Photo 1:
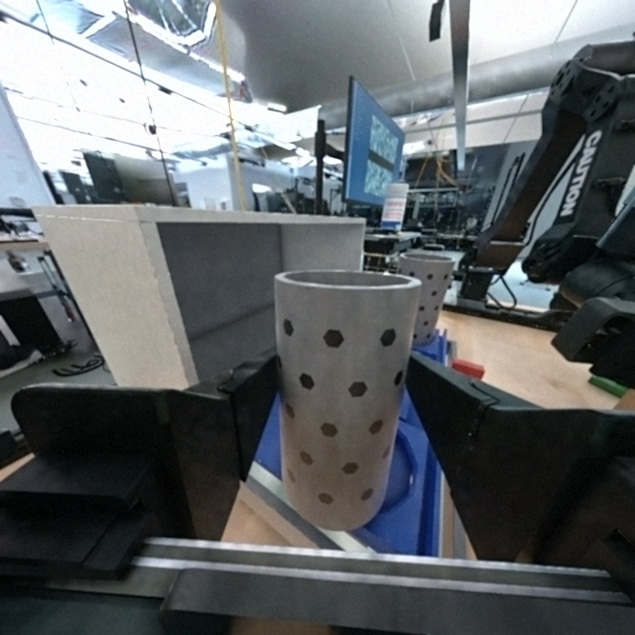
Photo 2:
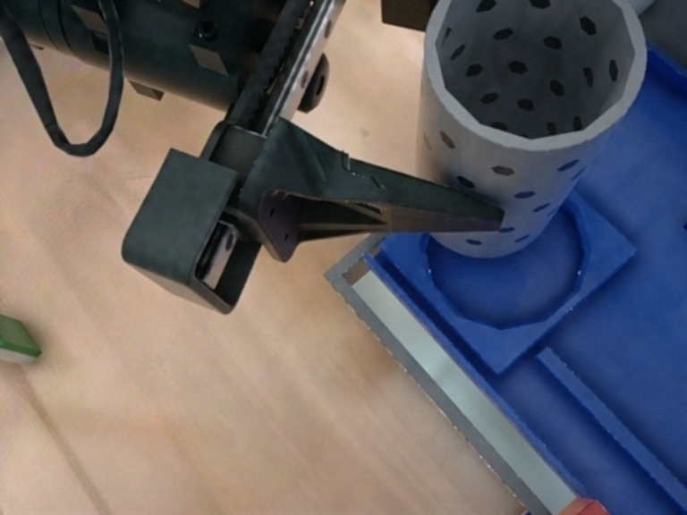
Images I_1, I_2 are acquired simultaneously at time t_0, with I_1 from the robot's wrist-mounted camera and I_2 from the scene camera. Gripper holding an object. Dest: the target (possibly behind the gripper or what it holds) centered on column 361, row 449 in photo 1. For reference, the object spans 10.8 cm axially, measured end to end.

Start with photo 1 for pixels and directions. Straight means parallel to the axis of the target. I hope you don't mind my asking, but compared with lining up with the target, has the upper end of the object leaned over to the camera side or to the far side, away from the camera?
Far side
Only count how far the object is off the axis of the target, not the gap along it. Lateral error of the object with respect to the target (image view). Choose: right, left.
Left
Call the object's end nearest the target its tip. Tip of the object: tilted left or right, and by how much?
Right by 2°
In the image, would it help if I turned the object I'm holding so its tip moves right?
No
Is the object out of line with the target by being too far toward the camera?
Yes
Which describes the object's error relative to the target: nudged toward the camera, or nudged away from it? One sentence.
It's nudged toward the camera.
